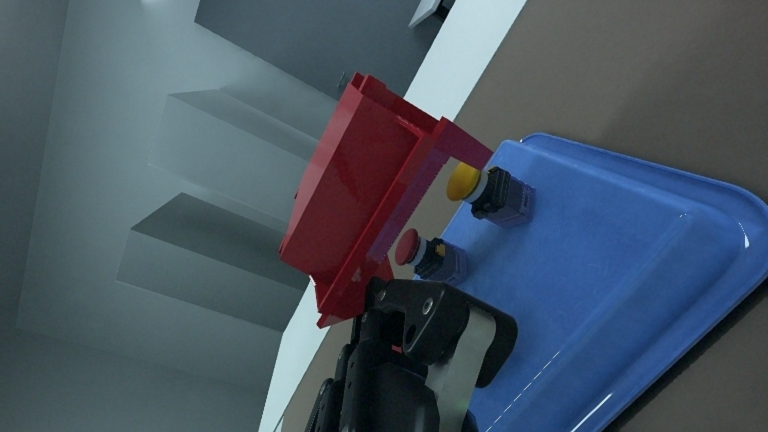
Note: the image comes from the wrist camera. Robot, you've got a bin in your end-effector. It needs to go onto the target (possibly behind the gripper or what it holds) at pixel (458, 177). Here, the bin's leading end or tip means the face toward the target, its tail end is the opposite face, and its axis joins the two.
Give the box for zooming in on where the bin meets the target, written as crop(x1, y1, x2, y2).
crop(240, 20, 570, 350)
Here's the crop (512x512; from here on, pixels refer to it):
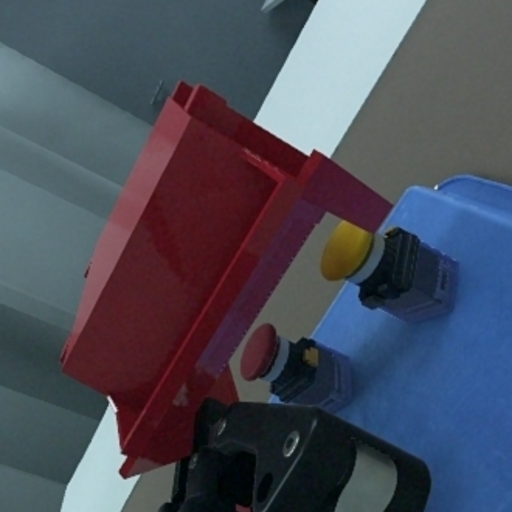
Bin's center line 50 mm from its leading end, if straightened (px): [175, 224]
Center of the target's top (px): [338, 244]
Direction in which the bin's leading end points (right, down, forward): [0.86, 0.40, 0.33]
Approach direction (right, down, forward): [0.87, 0.40, 0.27]
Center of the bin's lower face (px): [264, 268]
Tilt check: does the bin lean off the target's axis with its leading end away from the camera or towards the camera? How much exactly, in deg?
Away, 3°
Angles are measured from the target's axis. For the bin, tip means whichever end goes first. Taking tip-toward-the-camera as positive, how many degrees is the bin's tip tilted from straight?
-3 degrees
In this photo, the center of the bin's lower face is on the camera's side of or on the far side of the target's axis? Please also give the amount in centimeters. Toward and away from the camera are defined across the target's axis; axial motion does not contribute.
Camera's side, 1.37 cm
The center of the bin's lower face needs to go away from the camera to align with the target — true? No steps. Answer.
Yes
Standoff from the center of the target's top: 3.55 cm
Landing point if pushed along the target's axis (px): [322, 297]
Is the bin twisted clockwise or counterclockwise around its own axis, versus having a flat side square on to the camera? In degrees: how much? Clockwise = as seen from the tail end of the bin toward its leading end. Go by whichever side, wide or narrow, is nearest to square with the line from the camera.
Clockwise, 12°
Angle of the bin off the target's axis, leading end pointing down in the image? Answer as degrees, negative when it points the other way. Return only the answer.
+1
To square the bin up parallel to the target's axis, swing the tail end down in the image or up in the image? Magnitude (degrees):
Down, 1°
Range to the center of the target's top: 27.6 cm
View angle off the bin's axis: 68°
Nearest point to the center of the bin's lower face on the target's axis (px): [283, 214]
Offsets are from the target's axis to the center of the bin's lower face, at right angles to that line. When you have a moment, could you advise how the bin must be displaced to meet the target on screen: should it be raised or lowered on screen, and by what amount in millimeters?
Raised, 28.4 mm
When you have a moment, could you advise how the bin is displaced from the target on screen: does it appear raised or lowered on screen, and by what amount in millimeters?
Lowered, 28.4 mm
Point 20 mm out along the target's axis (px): [308, 228]
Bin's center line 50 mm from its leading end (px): [176, 223]
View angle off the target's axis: 65°
